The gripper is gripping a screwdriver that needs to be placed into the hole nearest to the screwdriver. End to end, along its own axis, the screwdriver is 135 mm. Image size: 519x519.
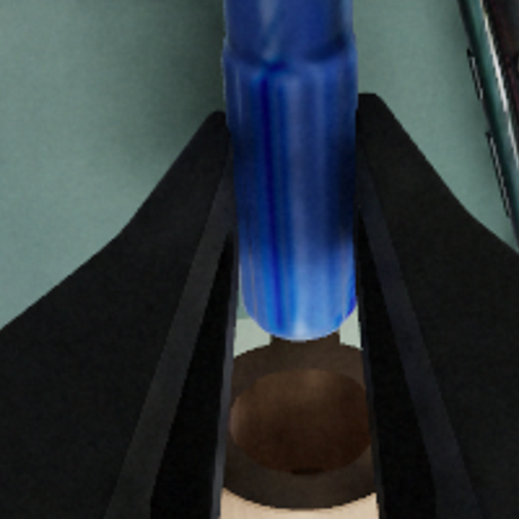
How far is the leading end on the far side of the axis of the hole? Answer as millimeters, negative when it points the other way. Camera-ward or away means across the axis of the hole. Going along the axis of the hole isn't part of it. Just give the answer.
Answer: 12
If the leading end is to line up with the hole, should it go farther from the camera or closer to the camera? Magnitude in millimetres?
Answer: Closer, 12 mm
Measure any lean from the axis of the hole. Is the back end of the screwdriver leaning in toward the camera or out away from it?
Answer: toward
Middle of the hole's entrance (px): [304, 418]
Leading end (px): [300, 309]
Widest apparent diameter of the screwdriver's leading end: 100 px
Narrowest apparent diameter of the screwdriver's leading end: 71 px
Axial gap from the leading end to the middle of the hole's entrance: 11 mm
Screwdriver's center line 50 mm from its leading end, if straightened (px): [287, 9]
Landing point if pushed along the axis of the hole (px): [302, 358]
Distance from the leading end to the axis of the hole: 12 mm
